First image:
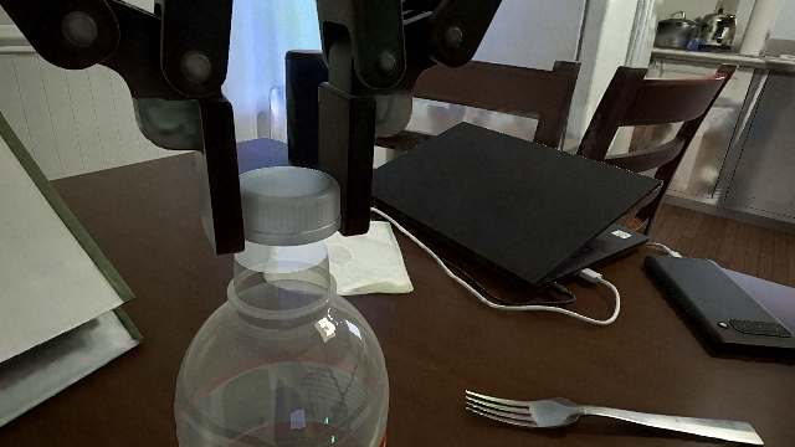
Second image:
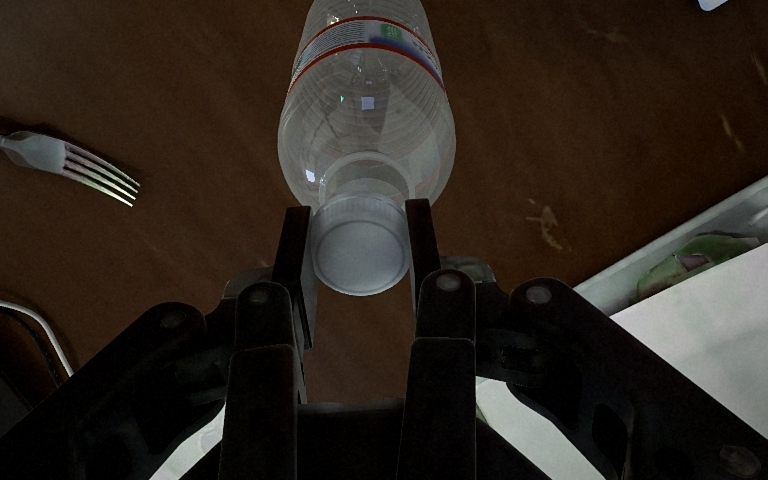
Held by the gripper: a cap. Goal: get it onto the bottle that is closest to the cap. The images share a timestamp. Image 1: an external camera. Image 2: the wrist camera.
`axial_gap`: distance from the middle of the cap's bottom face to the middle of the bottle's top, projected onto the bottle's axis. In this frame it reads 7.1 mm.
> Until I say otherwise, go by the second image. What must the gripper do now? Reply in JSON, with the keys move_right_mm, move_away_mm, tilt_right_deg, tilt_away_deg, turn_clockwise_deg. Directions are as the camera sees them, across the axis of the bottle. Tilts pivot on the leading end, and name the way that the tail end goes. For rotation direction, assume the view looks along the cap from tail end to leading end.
{"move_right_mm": 1.8, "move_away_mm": -2.0, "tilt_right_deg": 0, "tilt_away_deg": 0, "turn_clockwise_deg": 0}
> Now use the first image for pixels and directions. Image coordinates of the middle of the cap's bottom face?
(286, 223)
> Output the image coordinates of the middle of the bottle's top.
(282, 250)
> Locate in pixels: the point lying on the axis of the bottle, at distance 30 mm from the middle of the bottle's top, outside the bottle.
(278, 141)
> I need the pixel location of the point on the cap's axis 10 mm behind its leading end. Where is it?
(285, 187)
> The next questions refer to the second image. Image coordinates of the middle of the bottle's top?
(367, 215)
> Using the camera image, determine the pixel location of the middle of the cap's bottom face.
(360, 234)
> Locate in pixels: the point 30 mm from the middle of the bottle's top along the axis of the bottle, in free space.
(367, 277)
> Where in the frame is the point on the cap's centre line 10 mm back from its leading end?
(360, 254)
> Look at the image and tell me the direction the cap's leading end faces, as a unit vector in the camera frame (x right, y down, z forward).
[-0.02, -0.56, 0.83]
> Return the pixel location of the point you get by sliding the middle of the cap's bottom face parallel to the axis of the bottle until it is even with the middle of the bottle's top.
(361, 220)
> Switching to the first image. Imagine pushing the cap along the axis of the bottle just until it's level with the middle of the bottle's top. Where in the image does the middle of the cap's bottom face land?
(287, 246)
